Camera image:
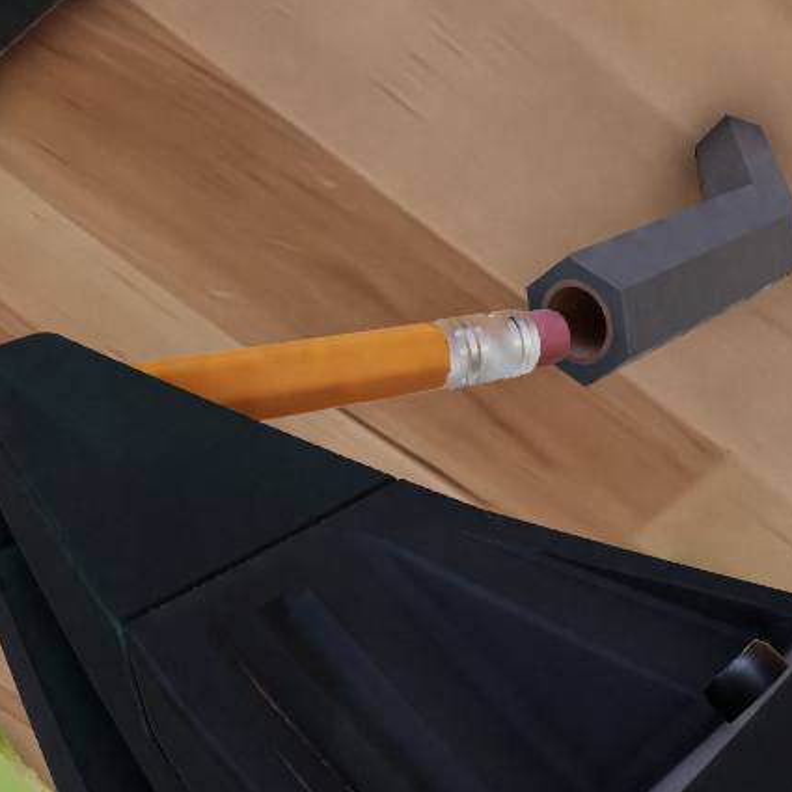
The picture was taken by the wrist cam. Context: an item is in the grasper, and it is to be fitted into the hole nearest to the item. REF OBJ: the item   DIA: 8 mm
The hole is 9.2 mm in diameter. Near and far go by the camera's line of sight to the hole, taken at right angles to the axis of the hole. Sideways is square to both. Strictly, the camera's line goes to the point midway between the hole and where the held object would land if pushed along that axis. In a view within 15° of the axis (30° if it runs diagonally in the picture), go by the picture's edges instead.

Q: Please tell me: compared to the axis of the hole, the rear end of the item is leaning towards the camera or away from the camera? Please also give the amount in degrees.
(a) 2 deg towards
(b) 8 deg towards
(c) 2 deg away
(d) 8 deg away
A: d
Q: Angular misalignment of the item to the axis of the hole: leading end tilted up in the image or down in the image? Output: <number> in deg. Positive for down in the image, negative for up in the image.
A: 12
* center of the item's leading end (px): [555, 335]
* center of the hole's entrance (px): [576, 322]
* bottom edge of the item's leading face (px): [562, 362]
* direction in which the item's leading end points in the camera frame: [0.78, -0.09, 0.62]
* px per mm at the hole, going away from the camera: 6.2
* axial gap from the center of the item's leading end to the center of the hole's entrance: 4.7 mm
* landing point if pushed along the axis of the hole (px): [577, 325]
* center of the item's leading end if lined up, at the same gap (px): [553, 332]
